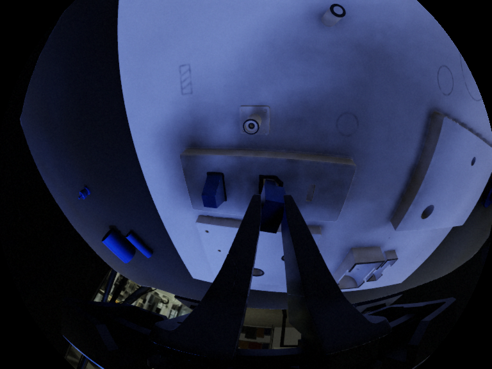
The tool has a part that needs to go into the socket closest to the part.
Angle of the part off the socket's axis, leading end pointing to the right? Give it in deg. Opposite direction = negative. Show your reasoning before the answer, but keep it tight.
Leading end at [268, 191]
20 mm back along its center line: [270, 210]
If it were straight, that would be at [266, 212]
The difference has a component of 4.0 px to the right
At about 1.8 px/mm, that's 4.0 / 1.8 = 2.2 mm
Its back end leans asin(2.2 / 20) = 6° that way, so its leading end points to the left
Answer: -6
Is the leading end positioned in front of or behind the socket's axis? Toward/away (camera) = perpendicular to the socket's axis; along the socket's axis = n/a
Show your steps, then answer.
Leading end at [268, 191], socket at [270, 191]
Gap along the axis ≈ 2.7 mm
Pushed straight in, it lands at [268, 189]
Its miss has a component of 2.0 px toward the viewer
Scale that way ≈ 1.22 px/mm
Offset = 2.0 / 1.22 = 1.6 mm
Answer: In front
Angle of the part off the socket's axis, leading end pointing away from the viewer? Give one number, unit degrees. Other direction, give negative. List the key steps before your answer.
Leading end at [268, 191]
20 mm back along its center line: [270, 210]
If it were straight, that would be at [266, 212]
The difference has a component of 2.4 px toward the viewer
At about 1.32 px/mm, that's 2.4 / 1.32 = 1.8 mm
Its back end leans asin(1.8 / 20) = 5° that way, so its leading end points away from the viewer
Answer: 5
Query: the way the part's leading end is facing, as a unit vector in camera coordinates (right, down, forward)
[0.05, -0.49, 0.87]
